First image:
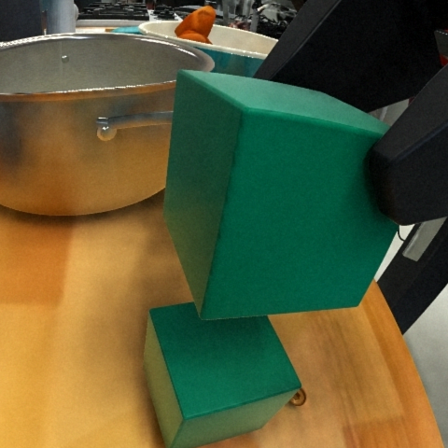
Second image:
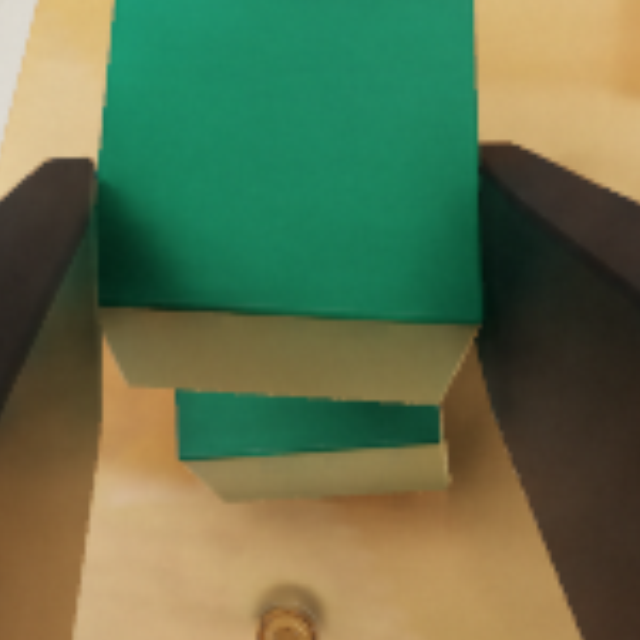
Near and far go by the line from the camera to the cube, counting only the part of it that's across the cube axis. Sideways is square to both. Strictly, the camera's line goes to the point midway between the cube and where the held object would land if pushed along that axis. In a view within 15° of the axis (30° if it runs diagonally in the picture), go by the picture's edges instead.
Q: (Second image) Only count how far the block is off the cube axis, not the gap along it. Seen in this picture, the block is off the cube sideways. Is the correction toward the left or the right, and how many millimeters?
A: Toward the left, 2.1 mm

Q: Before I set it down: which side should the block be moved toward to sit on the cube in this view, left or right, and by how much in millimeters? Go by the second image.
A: Left, 2.1 millimeters

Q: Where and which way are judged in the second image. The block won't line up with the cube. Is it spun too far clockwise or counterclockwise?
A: It's spun 6° too far clockwise.

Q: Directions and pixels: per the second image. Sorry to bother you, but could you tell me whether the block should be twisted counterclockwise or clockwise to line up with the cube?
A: Counterclockwise

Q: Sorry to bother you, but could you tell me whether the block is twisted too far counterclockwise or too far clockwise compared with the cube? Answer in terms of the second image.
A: Clockwise

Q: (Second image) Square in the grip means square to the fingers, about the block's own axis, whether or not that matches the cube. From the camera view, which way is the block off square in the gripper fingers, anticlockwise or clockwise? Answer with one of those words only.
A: clockwise

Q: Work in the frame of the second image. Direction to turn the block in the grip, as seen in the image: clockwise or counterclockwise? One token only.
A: counterclockwise

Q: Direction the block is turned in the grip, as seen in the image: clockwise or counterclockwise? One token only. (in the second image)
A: clockwise

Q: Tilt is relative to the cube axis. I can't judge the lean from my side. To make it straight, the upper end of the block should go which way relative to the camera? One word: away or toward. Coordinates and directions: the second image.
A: away

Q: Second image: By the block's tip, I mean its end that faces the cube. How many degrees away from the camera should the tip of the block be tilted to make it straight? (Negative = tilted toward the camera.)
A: -4°

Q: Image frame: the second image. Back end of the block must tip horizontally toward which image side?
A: Left

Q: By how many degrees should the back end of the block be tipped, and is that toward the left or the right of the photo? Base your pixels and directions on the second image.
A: 7°, toward the left.

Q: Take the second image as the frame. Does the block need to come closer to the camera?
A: No.
